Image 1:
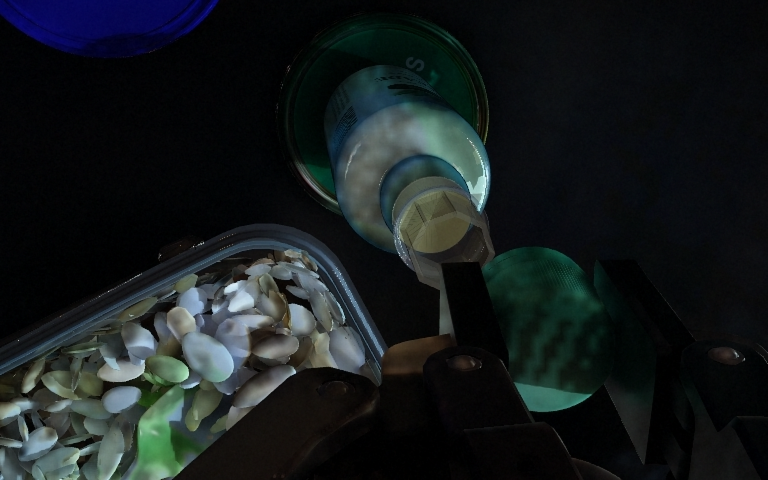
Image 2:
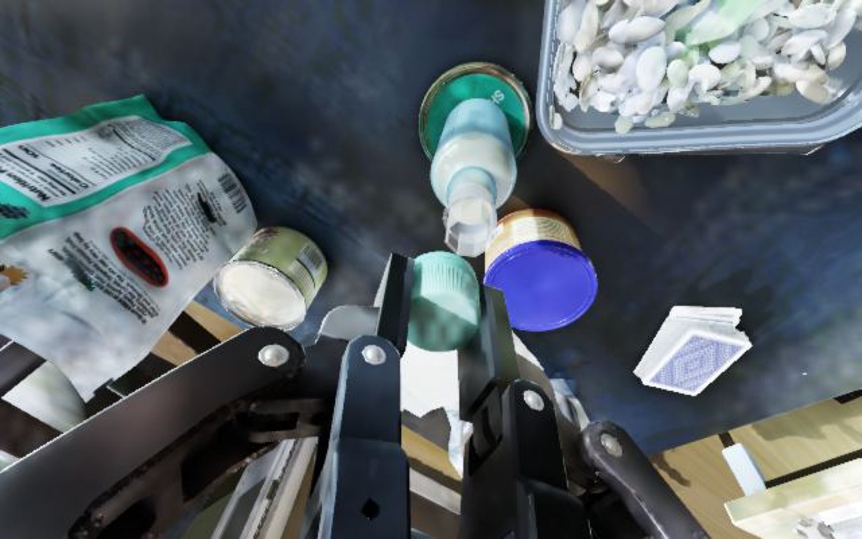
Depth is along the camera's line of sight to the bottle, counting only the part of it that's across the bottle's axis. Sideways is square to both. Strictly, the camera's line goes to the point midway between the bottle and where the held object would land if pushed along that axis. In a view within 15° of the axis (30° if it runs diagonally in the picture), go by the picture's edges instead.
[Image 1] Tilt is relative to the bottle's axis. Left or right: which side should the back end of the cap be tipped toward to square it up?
Right

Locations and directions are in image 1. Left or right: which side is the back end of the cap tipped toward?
Left

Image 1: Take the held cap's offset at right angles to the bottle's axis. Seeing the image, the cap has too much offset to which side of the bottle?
The right

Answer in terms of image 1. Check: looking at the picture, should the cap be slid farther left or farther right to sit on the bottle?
Farther left
